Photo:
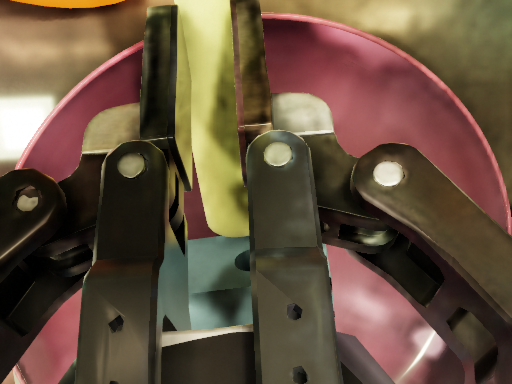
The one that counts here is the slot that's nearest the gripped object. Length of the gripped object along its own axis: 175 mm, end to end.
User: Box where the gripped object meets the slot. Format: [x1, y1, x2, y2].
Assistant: [110, 50, 370, 310]
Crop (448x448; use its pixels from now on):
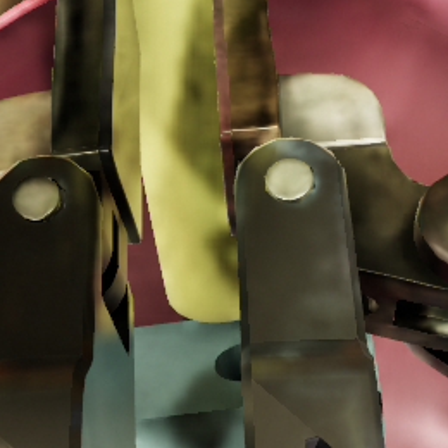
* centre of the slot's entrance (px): x=270, y=358
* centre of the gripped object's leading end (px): x=225, y=317
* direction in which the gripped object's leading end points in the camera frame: [0.09, 0.73, 0.68]
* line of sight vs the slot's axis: 36 degrees
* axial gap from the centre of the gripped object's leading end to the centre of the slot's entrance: 3.0 mm
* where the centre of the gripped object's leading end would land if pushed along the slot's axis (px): x=227, y=326
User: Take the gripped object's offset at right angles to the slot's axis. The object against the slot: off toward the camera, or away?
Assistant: away
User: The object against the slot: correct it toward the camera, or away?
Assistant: toward the camera
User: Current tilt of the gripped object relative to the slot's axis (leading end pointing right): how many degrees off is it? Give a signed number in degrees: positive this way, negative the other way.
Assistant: -4
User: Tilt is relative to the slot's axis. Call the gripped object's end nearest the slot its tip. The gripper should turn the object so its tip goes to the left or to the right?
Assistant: So the tip goes to the right.
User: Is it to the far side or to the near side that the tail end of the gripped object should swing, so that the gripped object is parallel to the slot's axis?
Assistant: near side
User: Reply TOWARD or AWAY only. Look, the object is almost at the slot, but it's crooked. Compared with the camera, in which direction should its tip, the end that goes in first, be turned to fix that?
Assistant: AWAY
